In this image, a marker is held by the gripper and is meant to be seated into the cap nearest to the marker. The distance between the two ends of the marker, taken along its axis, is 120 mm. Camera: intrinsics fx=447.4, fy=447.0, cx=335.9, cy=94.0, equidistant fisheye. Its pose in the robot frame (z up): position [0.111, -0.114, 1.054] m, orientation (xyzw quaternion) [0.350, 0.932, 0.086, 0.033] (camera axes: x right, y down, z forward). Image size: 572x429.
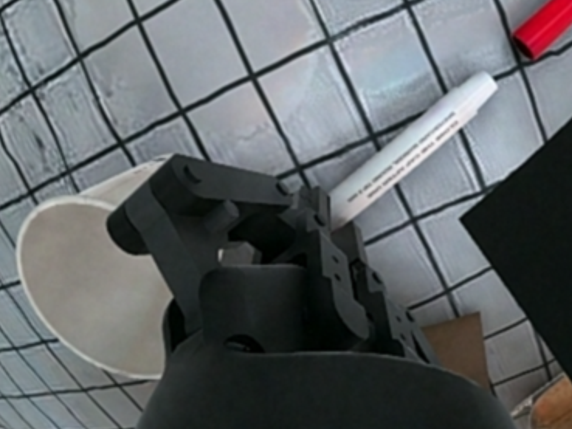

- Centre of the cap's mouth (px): (522, 47)
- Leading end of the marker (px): (489, 78)
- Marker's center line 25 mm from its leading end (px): (447, 116)
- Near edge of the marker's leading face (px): (491, 76)
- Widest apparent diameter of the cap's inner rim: 30 px
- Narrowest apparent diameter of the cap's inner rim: 8 px
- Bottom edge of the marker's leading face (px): (497, 88)
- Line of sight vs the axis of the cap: 75°
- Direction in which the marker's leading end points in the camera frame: [0.76, -0.65, -0.04]
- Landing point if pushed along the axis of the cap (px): (524, 47)

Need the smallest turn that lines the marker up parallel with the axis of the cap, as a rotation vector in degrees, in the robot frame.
[0, 5, 1]

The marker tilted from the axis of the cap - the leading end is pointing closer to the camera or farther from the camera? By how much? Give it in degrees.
5° farther

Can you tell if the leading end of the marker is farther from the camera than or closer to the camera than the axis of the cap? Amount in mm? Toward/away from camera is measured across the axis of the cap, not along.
Unclear from this view: probably between 5.0 mm closer and 7.0 mm farther. I'd look again from closer, or from another side.

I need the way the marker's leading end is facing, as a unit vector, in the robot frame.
[-1.00, 0.01, -0.08]
